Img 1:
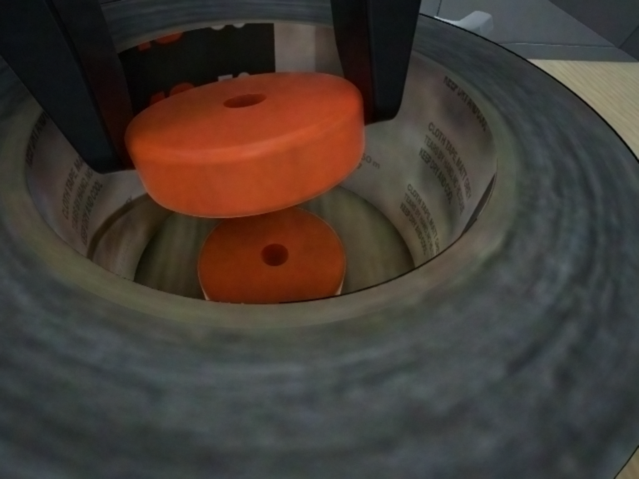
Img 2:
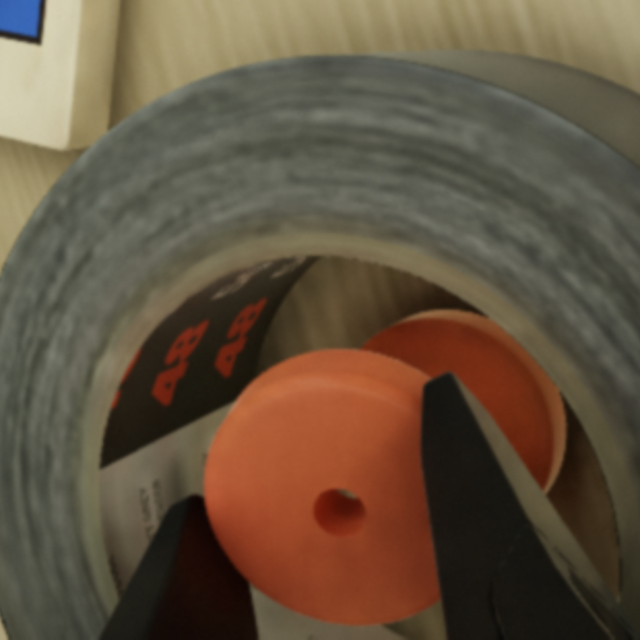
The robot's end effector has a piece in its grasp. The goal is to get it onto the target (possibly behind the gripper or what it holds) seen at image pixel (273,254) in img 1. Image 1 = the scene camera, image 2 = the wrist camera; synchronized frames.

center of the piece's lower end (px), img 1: [257, 160]
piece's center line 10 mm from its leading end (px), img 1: [244, 101]
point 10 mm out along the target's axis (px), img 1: [271, 228]
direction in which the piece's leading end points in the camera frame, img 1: [0.11, 0.78, 0.61]
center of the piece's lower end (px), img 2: [352, 470]
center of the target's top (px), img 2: [436, 434]
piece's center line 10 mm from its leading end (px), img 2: [337, 507]
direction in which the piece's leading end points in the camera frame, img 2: [0.25, -0.33, 0.91]
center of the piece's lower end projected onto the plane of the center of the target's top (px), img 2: [437, 409]
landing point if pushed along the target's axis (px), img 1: [266, 267]

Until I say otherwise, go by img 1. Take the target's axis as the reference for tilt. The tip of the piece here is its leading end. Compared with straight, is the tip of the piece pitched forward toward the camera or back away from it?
The tip is pitched forward toward the camera.

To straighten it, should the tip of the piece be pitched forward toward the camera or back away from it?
The tip should be pitched back away from the camera.

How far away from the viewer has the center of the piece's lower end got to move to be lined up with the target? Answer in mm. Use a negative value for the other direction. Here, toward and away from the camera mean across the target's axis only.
3.8

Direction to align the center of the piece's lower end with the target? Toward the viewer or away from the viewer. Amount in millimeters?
away, 3.8 mm

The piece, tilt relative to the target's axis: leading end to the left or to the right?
right

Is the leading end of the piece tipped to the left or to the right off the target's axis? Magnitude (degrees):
right, 8 deg
